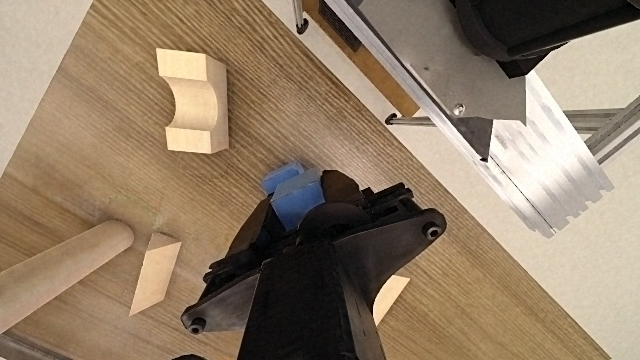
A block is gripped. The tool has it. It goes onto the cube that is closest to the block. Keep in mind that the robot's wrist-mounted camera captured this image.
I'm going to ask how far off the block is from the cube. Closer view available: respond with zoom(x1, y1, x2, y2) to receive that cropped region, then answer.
zoom(240, 120, 400, 280)
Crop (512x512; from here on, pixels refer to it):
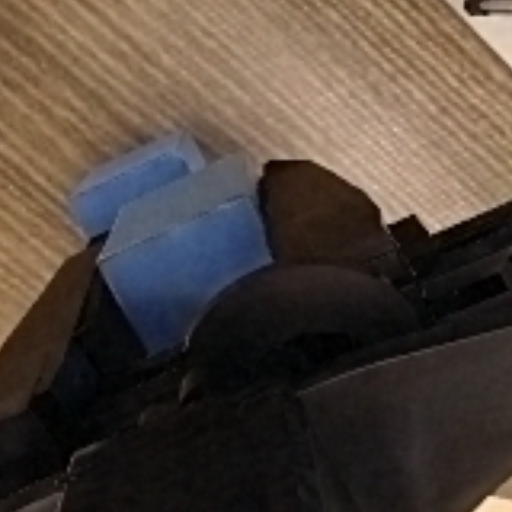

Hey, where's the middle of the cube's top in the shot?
(152, 231)

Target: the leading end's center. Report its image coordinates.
(211, 236)

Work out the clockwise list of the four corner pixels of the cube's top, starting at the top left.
(62, 201), (179, 145), (239, 261), (127, 311)

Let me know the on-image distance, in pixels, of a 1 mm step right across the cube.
4.4

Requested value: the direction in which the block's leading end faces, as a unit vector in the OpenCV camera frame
[-0.04, -0.31, 0.95]

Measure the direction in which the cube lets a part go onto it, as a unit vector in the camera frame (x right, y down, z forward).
[-0.03, -0.28, 0.96]

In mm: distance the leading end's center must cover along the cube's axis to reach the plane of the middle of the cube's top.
9.3 mm

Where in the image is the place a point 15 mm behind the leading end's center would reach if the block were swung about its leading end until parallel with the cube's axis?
(209, 262)

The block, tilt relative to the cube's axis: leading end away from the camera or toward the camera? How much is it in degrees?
1° toward

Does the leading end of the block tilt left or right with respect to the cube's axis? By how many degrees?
1° left

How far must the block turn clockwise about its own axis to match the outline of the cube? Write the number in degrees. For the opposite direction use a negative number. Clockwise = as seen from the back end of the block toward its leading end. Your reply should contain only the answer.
0

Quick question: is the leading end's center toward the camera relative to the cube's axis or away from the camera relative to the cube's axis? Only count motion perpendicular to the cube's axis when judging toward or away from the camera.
Toward

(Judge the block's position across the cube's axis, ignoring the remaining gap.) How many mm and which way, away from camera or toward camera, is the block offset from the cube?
5.4 mm toward the camera.

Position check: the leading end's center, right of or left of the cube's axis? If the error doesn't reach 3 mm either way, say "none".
Right

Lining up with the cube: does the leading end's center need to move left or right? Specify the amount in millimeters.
12.9 mm left
